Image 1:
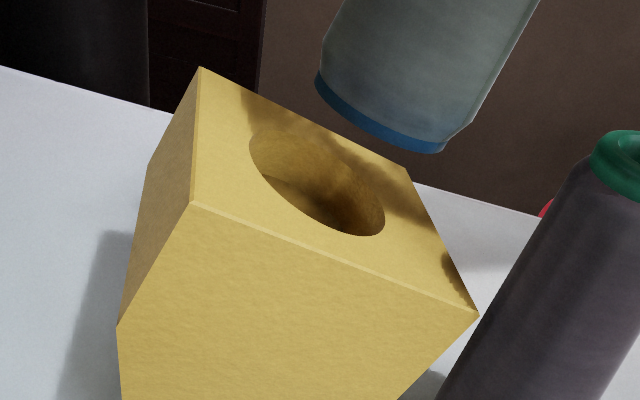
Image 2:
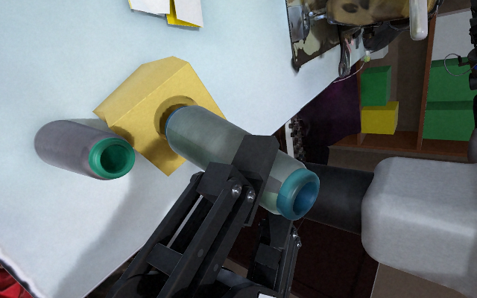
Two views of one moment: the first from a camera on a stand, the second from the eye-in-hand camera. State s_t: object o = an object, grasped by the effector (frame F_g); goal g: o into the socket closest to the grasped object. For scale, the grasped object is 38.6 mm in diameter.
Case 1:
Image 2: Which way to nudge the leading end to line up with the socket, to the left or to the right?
right
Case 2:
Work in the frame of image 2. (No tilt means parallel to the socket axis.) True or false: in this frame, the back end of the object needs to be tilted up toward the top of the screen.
False
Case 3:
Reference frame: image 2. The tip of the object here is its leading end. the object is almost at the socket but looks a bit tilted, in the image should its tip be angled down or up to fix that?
its tip should be angled up.
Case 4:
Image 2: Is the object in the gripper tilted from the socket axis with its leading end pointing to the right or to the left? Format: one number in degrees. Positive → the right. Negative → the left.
-6
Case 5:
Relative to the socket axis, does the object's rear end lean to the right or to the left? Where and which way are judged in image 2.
right
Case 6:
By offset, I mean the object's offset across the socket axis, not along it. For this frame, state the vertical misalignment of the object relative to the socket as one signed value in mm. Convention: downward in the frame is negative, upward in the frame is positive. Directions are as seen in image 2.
+3 mm
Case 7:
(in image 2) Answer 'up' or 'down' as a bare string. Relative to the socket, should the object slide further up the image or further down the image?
down
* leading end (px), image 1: (380, 110)
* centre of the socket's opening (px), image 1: (319, 180)
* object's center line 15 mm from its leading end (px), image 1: (411, 53)
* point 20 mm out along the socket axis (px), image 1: (362, 118)
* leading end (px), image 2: (186, 128)
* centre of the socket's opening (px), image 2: (179, 119)
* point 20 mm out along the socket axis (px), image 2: (188, 128)
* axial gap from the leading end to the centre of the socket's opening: 25 mm
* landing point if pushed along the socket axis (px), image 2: (175, 117)
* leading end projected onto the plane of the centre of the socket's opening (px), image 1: (324, 188)
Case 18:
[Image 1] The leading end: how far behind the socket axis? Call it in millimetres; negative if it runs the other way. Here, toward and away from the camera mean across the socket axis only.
-3
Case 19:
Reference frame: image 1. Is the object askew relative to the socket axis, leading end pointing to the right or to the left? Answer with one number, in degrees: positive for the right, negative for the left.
6
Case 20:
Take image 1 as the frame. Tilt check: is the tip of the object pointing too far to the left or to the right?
right
